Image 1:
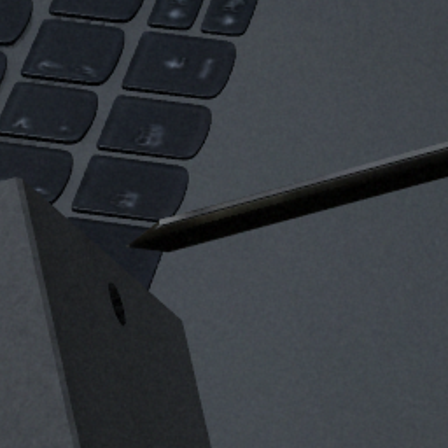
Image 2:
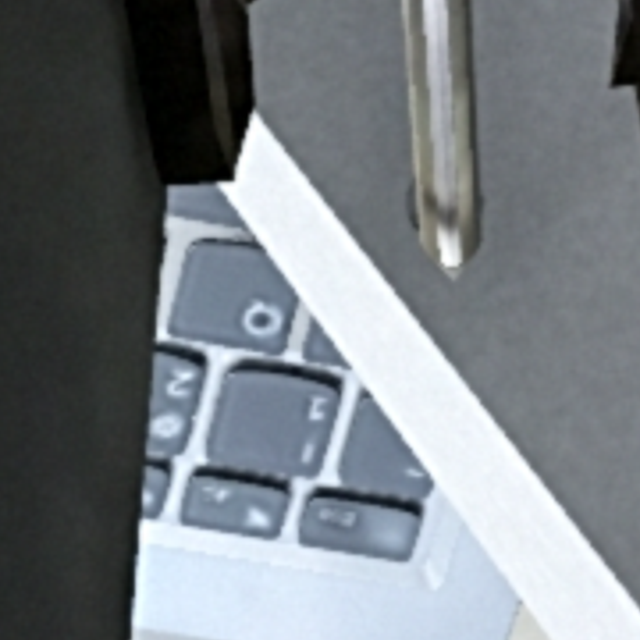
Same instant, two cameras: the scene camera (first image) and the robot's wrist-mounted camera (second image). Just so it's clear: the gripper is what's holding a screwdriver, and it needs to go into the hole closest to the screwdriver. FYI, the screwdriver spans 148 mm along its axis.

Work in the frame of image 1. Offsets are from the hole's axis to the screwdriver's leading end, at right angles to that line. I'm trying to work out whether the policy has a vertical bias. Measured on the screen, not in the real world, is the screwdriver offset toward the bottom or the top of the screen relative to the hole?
Top
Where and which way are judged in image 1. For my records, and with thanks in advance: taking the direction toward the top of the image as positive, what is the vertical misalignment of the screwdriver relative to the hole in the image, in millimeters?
+6 mm
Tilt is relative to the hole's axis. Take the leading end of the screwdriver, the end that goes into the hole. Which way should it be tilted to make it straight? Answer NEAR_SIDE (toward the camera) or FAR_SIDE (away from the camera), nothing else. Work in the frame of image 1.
FAR_SIDE
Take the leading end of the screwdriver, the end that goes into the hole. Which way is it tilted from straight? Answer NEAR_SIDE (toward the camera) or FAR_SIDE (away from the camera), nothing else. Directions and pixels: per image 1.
NEAR_SIDE
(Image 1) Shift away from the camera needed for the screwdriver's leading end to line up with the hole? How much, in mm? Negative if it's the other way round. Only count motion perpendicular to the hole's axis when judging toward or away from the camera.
5
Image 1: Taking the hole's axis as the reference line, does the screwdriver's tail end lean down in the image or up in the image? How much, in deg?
2 degrees down
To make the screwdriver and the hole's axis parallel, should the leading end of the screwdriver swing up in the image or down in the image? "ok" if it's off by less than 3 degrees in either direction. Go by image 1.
ok
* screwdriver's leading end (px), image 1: [125, 246]
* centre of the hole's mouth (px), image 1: [116, 302]
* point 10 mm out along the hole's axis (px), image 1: [191, 280]
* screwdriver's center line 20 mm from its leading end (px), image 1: [280, 205]
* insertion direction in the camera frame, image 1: [-0.93, 0.28, 0.24]
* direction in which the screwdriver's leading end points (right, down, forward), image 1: [-0.96, 0.26, 0.13]
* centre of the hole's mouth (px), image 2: [445, 206]
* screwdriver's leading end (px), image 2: [454, 281]
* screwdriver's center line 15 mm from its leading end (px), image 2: [445, 135]
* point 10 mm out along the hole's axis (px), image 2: [451, 126]
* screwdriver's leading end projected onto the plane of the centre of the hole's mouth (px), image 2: [451, 313]
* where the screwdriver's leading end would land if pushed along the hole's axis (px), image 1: [94, 256]
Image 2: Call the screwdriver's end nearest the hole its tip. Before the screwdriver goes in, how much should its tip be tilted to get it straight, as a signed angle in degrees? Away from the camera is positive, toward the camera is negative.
+5°
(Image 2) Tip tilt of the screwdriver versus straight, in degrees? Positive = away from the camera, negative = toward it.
-5°
